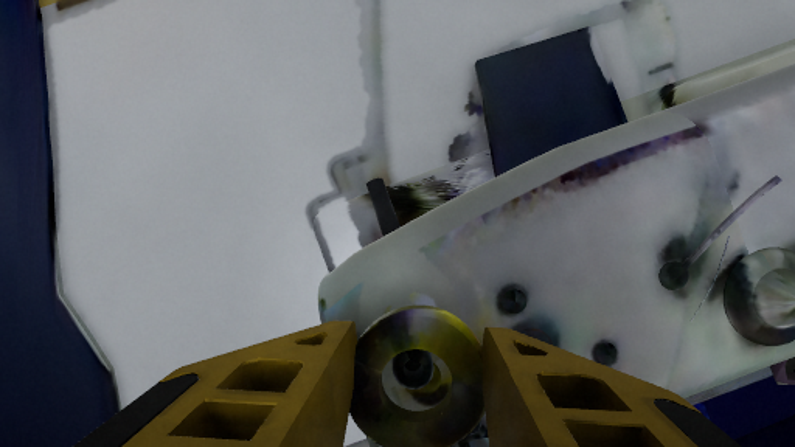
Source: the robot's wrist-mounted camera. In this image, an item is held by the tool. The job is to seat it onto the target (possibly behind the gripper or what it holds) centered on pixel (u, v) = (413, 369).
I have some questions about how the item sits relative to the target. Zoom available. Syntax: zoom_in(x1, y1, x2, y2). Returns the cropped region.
zoom_in(300, 197, 550, 447)
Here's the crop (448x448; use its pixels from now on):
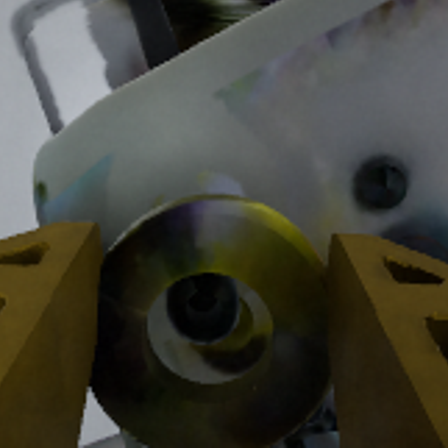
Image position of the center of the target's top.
[204, 309]
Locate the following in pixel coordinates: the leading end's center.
[207, 319]
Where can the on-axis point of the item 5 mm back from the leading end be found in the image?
[205, 336]
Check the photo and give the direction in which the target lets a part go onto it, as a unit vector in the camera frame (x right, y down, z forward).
[-0.01, -0.01, 1.00]
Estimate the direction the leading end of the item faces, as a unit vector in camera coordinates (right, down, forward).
[0.07, -0.06, 1.00]
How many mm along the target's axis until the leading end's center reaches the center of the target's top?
4.2 mm
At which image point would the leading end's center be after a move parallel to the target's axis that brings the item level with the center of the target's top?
[205, 307]
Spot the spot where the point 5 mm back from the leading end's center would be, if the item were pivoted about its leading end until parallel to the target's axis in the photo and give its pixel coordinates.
[209, 334]
